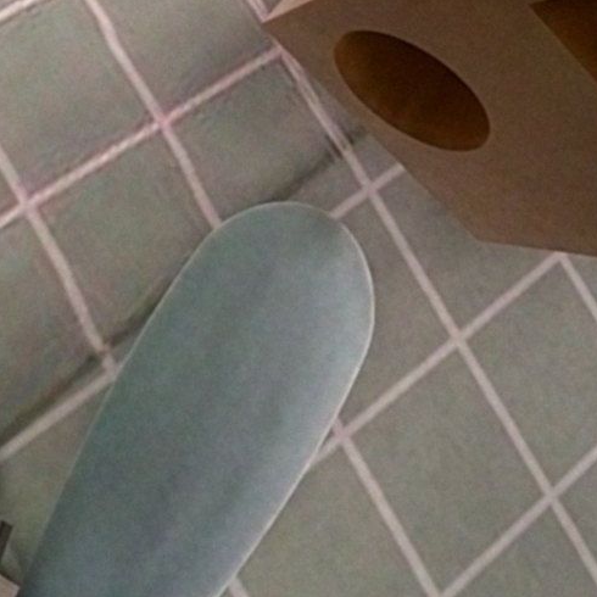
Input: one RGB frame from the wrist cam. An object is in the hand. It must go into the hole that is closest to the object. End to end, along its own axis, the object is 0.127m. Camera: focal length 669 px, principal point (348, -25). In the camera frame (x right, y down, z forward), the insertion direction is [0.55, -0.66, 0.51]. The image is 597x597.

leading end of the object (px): (329, 216)
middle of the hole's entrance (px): (407, 93)
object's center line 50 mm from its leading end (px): (129, 556)
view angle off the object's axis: 77°
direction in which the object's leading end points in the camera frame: [0.50, -0.70, 0.51]
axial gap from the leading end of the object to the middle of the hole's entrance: 23.7 mm
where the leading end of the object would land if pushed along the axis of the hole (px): (400, 108)

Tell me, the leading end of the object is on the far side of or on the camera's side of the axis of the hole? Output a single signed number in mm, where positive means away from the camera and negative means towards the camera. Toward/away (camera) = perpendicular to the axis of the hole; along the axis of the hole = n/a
6.9

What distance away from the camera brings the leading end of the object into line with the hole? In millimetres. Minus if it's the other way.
-6.9

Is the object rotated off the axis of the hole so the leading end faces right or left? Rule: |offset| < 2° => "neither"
left

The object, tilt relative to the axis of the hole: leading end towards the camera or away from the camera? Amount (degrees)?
towards, 1°
